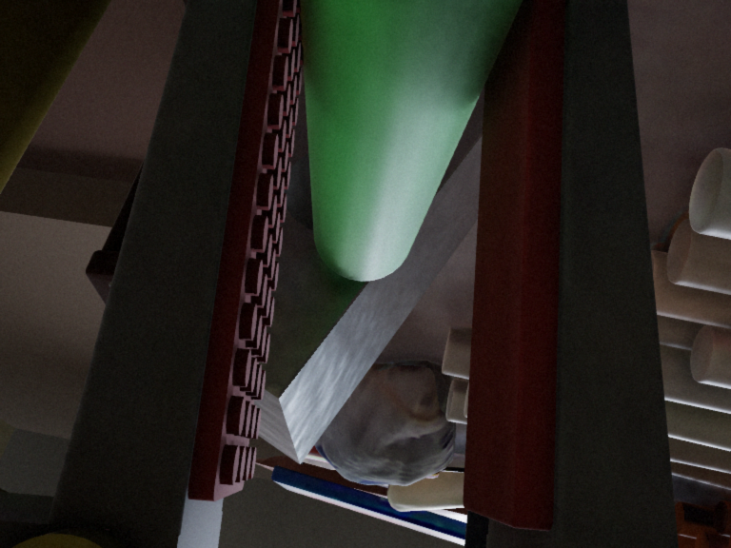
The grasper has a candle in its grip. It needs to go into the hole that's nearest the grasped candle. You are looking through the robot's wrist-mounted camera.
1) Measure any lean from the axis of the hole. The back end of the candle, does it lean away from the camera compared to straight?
No
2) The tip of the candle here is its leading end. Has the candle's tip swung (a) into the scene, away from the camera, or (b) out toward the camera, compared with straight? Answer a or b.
a
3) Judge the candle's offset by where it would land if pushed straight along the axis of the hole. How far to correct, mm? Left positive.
6 mm
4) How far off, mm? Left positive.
-6 mm
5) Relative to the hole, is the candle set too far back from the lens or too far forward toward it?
Too far forward toward the lens, 16 mm.
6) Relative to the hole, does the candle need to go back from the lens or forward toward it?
Back from the lens, 16 mm.
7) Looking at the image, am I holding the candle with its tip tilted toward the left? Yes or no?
Yes
